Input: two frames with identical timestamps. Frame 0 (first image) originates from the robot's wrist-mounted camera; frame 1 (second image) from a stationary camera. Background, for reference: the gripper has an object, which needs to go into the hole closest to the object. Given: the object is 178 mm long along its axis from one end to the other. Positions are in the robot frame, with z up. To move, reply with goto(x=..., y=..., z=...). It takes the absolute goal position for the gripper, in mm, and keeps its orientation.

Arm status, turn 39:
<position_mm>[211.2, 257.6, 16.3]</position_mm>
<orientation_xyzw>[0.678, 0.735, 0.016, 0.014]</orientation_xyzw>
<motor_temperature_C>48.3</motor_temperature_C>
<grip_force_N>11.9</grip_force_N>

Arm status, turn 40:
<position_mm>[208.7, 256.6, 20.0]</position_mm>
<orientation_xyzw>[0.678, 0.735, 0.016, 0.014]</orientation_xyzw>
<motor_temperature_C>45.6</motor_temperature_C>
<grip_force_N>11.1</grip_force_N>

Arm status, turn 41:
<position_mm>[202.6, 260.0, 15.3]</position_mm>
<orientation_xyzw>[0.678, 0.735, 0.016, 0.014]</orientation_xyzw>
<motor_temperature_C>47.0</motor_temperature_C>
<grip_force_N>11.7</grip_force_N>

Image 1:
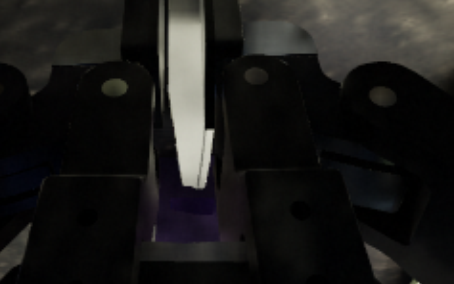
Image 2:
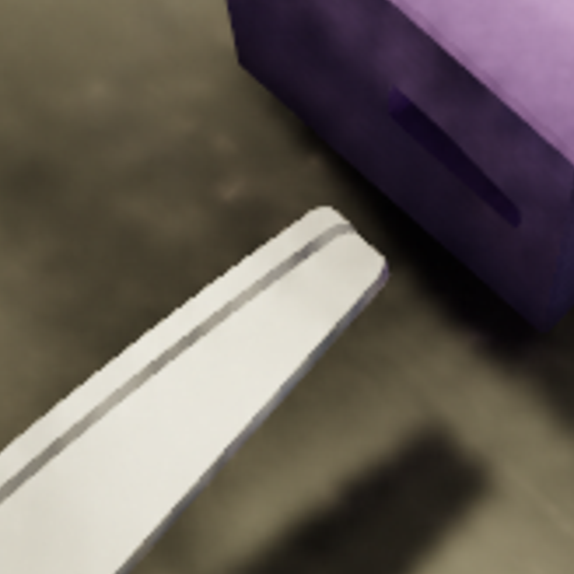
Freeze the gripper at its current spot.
goto(x=202.6, y=260.0, z=15.3)
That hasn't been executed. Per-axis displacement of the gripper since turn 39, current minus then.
[-8.6, 2.4, -1.0]
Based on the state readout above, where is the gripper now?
[202.6, 260.0, 15.3]
